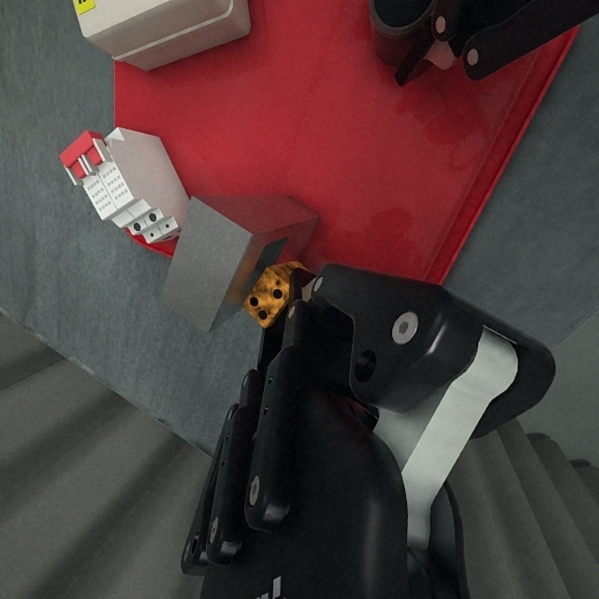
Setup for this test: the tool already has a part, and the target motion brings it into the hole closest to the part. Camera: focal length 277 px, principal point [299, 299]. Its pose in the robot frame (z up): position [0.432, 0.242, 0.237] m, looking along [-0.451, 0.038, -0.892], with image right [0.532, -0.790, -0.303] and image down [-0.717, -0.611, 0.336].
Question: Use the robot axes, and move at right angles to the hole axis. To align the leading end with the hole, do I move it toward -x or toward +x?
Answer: +x
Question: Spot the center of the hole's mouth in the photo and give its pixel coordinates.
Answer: [267, 263]
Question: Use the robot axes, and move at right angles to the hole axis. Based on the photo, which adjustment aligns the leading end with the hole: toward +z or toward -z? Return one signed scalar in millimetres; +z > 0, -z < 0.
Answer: 2.0
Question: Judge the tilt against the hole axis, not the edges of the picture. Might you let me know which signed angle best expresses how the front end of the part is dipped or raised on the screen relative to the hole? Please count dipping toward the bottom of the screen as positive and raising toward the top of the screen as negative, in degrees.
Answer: -10°
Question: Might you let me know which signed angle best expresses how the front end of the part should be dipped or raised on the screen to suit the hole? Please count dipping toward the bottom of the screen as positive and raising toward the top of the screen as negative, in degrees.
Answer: +10°
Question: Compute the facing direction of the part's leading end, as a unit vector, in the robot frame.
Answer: [0.01, 0.98, -0.18]
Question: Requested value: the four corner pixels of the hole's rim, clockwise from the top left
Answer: [264, 245], [289, 235], [269, 276], [242, 293]
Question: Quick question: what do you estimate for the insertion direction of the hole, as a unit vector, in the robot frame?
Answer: [-0.09, 1.00, 0.00]
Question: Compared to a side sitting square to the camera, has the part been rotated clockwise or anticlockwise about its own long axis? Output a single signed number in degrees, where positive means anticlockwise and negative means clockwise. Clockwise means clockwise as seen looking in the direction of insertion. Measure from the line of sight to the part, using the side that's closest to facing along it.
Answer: 29
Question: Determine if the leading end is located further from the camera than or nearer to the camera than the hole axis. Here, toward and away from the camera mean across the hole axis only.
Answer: Further
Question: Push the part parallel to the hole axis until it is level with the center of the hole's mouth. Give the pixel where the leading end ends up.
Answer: [262, 276]
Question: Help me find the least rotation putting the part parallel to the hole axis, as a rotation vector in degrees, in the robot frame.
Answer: [11, 1, 6]
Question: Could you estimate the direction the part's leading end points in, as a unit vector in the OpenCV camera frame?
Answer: [-0.71, -0.67, 0.20]
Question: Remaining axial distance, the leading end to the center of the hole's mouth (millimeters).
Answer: 5.7 mm
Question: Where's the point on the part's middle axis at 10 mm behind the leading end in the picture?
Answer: [282, 293]
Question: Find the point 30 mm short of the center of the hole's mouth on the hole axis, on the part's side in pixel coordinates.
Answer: [313, 293]
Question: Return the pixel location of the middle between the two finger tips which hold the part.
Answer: [294, 301]
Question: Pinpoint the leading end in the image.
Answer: [270, 281]
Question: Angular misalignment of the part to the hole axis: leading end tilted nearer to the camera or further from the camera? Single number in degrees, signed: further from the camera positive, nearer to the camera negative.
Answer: 7
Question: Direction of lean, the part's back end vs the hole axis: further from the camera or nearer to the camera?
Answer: Nearer
